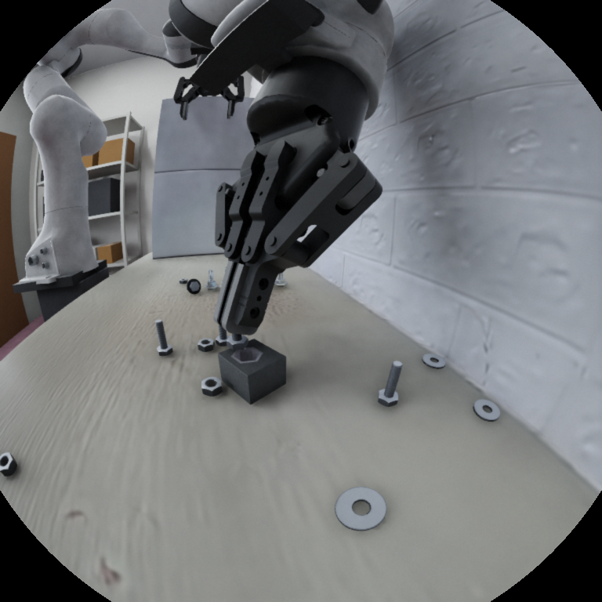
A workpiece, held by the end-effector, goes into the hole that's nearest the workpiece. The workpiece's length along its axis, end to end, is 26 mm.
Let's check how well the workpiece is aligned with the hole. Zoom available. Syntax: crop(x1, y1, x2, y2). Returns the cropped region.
crop(190, 300, 290, 400)
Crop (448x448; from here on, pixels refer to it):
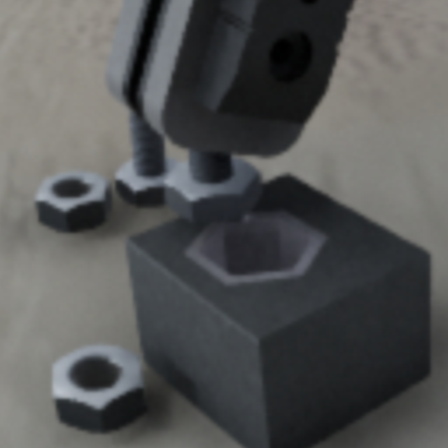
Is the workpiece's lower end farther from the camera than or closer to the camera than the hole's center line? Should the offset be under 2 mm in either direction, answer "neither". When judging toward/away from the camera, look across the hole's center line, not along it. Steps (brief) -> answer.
Bottom at [214, 201], hole at [256, 245]
Gap along the axis ≈ 1.7 mm
Pushed straight in, it lands at [215, 212]
Its miss has a component of 35.1 px farther from the camera
Scale that way ≈ 3.9 px/mm
Offset = 35.1 / 3.9 = 9.0 mm
Final answer: farther
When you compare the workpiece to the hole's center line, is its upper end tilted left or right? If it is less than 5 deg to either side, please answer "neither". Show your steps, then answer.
Bottom at [214, 201]
10 mm back along its center line: [208, 135]
If it were straight, that would be at [209, 136]
The difference has a component of 1.2 px left
At about 7.47 px/mm, that's 1.2 / 7.47 = 0.2 mm
Its upper end leans asin(0.2 / 10) = 1° that way, so its bottom points right
Final answer: neither
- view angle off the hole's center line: 58 deg
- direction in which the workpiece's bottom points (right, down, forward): [-0.02, 0.95, 0.32]
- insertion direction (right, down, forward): [-0.04, 0.94, 0.34]
